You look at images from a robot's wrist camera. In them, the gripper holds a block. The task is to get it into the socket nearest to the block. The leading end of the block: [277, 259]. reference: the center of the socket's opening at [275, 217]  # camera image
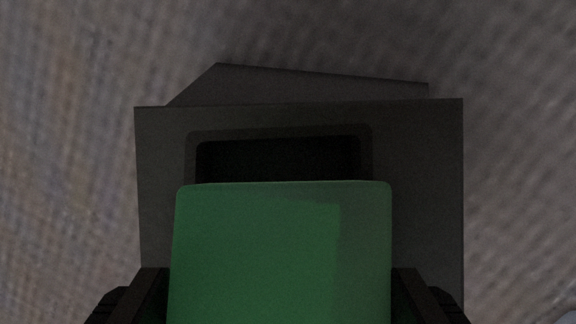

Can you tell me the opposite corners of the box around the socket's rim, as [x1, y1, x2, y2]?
[186, 134, 363, 299]

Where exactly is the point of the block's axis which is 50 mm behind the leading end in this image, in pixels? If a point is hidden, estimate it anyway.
[278, 290]

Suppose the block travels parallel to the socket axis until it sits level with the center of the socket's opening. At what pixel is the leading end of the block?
[277, 257]

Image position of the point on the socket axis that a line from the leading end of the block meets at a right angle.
[275, 218]

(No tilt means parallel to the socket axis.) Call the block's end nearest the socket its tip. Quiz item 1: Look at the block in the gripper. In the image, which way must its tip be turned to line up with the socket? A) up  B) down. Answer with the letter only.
A

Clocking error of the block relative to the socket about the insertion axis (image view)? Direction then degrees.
CW 2 deg

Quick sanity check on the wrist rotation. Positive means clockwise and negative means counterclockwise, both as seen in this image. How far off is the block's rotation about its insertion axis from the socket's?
2°

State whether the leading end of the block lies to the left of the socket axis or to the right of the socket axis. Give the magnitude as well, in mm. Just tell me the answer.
right, 0.6 mm

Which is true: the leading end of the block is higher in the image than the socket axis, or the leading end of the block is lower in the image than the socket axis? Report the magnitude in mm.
lower, 13.7 mm

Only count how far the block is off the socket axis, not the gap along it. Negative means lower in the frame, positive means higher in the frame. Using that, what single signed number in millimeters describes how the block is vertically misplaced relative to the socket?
-13.7 mm

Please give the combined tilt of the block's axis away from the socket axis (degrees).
5°
